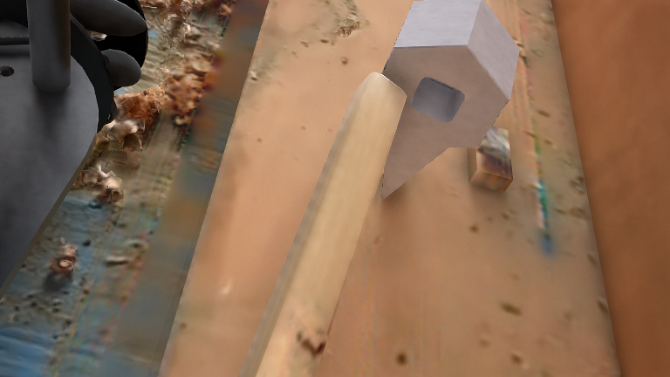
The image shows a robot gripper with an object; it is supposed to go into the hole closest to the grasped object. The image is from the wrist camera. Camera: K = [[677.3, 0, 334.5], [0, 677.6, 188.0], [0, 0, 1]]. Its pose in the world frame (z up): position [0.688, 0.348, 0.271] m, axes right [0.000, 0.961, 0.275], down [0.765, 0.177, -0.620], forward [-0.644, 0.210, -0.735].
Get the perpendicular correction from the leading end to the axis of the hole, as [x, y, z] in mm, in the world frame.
[7.3, 23.0, 1.6]
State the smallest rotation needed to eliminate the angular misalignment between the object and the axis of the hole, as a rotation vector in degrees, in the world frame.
[1, 4, -2]
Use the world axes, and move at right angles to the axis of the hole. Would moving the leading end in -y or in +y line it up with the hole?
+y
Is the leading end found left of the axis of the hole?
yes
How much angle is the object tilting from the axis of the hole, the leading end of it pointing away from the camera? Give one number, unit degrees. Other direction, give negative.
4
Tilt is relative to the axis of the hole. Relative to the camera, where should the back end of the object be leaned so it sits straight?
Away from the camera
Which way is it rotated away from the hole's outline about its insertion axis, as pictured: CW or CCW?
CW
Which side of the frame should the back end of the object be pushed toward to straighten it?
Left
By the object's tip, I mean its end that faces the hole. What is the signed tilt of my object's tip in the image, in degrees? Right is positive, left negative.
-2°
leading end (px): (380, 92)
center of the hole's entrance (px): (437, 100)
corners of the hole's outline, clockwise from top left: (423, 74), (467, 94), (449, 125), (407, 106)
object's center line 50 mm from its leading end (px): (355, 162)
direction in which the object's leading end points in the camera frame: [0.24, -0.64, 0.73]
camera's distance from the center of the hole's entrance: 30.5 cm
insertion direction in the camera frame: [0.29, -0.67, 0.68]
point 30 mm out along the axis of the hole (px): (423, 143)
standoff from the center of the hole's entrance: 8.6 mm
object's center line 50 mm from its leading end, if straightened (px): (348, 167)
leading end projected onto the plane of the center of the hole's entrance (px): (385, 81)
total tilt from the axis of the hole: 5°
